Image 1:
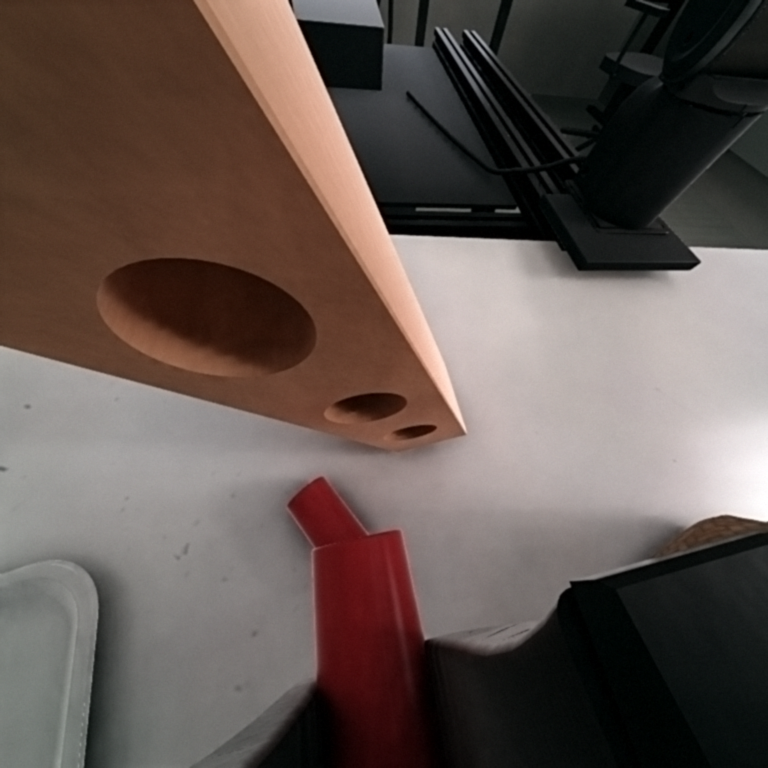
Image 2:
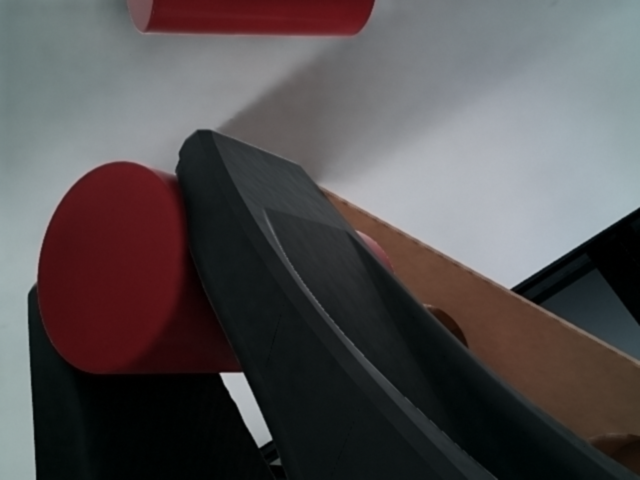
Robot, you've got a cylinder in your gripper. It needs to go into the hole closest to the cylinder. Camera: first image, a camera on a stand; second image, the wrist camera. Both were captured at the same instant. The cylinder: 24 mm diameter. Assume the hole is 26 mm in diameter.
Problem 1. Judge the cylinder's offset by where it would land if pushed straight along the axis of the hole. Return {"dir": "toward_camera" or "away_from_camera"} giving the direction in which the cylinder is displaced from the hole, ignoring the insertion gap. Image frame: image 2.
{"dir": "toward_camera"}
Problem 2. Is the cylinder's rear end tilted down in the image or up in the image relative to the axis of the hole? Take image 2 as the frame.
down
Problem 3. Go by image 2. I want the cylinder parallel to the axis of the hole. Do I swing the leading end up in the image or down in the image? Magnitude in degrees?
5° down
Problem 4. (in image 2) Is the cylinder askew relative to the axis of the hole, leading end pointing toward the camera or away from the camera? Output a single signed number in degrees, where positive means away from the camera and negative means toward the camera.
+4
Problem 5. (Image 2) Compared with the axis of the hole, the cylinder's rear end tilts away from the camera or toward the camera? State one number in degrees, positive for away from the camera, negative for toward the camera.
-4
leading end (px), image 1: x=358, y=538
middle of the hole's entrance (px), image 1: x=366, y=410
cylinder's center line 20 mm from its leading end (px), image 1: x=370, y=641
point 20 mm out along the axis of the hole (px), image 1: x=376, y=476
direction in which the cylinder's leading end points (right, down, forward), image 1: [-0.20, -0.83, 0.52]
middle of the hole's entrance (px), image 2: x=411, y=365
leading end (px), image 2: x=335, y=298
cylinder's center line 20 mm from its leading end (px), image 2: x=262, y=288
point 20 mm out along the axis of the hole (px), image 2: x=359, y=353
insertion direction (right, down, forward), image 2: [0.58, 0.25, 0.77]
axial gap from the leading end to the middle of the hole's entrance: 34.1 mm
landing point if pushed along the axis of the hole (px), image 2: x=429, y=329
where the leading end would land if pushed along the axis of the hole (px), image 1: x=344, y=417
